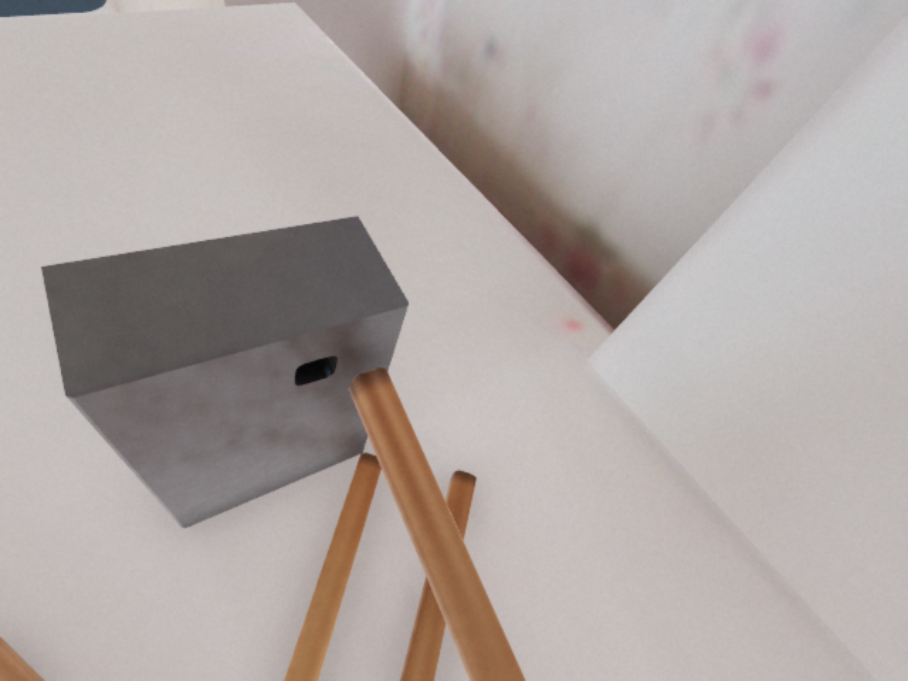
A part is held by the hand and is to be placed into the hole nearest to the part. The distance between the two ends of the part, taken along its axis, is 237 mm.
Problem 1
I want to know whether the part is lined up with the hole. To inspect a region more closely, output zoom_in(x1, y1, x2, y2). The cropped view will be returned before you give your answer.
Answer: zoom_in(250, 300, 450, 500)
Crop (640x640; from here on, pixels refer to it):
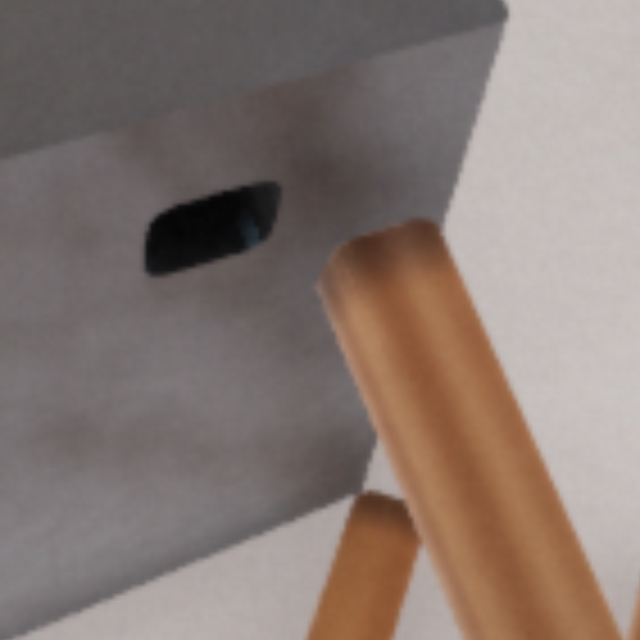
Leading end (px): (372, 245)
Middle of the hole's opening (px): (212, 229)
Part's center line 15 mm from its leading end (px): (466, 461)
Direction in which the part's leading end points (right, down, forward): [-0.43, -0.86, 0.26]
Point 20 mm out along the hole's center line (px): (345, 522)
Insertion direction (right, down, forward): [-0.48, -0.79, 0.38]
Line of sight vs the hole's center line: 63°
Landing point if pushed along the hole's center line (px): (351, 202)
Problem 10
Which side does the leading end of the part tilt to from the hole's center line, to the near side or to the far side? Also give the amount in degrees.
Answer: Near side, 8°
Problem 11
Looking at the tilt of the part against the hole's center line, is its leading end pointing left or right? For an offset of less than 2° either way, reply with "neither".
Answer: Right
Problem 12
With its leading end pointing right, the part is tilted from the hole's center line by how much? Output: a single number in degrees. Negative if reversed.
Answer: +3
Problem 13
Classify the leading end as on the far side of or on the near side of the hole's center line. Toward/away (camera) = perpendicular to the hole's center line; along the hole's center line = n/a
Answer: Far side
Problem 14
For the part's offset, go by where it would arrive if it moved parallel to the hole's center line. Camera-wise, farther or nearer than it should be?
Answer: Farther
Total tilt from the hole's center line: 9°
